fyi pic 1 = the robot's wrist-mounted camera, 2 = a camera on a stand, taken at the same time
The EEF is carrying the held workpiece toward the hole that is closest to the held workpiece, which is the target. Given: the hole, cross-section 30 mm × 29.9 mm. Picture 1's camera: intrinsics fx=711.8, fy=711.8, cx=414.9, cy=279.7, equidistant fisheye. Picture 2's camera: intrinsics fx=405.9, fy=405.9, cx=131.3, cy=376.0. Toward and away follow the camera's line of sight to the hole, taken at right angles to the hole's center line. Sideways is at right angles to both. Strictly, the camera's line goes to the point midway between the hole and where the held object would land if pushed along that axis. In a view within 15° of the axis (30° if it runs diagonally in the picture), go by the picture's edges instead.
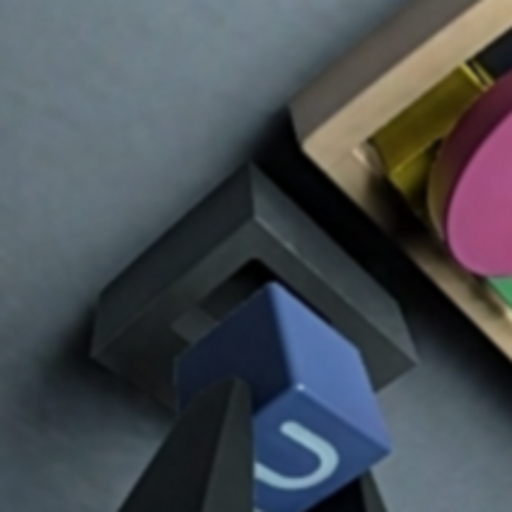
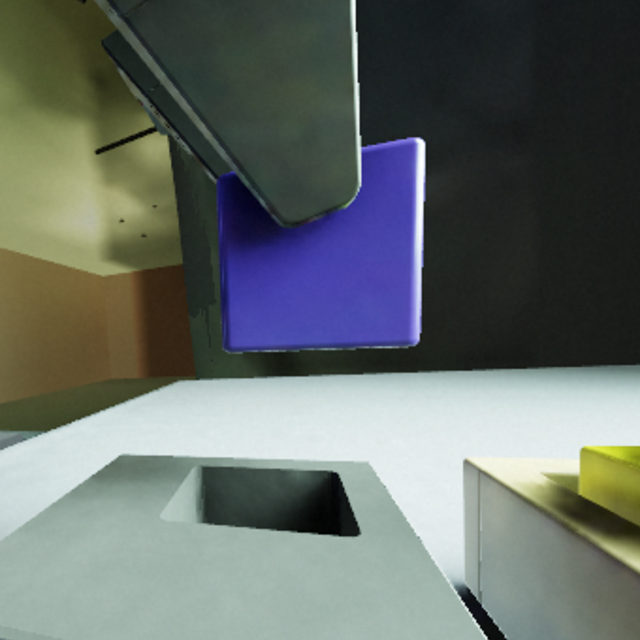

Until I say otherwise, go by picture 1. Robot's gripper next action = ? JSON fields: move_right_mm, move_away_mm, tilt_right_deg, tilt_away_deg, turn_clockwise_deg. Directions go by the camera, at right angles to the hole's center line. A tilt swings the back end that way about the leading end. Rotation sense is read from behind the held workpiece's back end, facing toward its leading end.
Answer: {"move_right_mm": -2.5, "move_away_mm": 13.3, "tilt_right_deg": -3, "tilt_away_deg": -2, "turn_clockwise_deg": 0}
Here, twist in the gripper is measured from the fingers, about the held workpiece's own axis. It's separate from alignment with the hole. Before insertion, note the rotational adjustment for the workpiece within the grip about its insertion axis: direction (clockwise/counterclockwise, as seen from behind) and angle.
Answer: Counterclockwise, 2°
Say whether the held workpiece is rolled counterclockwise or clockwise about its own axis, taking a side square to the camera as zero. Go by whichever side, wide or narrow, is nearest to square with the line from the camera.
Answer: Counterclockwise
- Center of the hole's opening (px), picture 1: (252, 325)
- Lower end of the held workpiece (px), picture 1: (266, 355)
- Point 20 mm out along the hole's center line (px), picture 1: (258, 380)
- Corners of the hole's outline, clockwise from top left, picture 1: (168, 326), (254, 255), (334, 323), (250, 385)
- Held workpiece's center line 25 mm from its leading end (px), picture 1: (287, 445)
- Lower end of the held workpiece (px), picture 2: (309, 343)
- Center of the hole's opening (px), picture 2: (257, 492)
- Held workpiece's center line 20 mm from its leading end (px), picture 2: (308, 236)
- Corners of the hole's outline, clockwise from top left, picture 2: (194, 465), (337, 471), (363, 538), (156, 519)
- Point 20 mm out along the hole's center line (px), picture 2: (252, 385)
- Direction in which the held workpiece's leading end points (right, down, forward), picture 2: [0.07, 0.99, 0.13]
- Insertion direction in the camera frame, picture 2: [0.07, 0.99, 0.07]
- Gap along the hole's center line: 26.7 mm
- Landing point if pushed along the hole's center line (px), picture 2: (314, 479)
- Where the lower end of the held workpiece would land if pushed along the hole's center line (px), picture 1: (257, 281)
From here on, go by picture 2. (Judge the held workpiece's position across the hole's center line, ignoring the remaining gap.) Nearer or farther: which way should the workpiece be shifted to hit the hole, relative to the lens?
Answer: Nearer
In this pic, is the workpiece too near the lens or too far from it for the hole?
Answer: Too far
